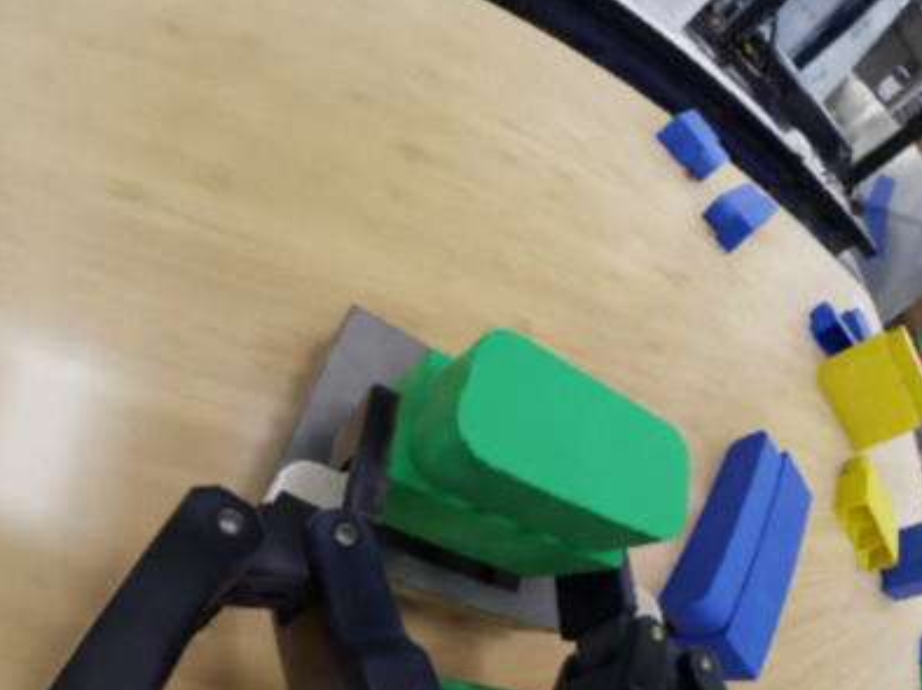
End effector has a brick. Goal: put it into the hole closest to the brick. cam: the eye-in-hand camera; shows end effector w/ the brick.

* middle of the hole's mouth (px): (440, 507)

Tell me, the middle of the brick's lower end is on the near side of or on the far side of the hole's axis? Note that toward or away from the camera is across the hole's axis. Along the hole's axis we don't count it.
far side

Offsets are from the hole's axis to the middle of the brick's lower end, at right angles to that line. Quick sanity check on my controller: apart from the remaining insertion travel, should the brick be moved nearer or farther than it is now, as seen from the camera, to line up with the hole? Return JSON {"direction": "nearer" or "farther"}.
{"direction": "nearer"}
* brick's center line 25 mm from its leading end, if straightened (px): (504, 478)
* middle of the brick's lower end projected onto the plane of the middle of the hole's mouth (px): (448, 497)
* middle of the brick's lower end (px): (454, 495)
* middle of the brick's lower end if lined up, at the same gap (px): (445, 505)
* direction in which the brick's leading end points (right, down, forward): [-0.46, 0.44, 0.78]
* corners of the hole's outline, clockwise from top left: (359, 408), (539, 496), (517, 594), (315, 515)
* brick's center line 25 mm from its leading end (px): (503, 478)

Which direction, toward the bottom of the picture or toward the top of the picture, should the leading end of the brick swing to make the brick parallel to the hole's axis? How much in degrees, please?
0°
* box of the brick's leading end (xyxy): [333, 400, 549, 578]
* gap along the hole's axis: 3.2 mm

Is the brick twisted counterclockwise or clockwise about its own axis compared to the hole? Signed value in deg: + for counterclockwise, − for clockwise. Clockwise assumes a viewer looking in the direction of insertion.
0
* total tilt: 1°
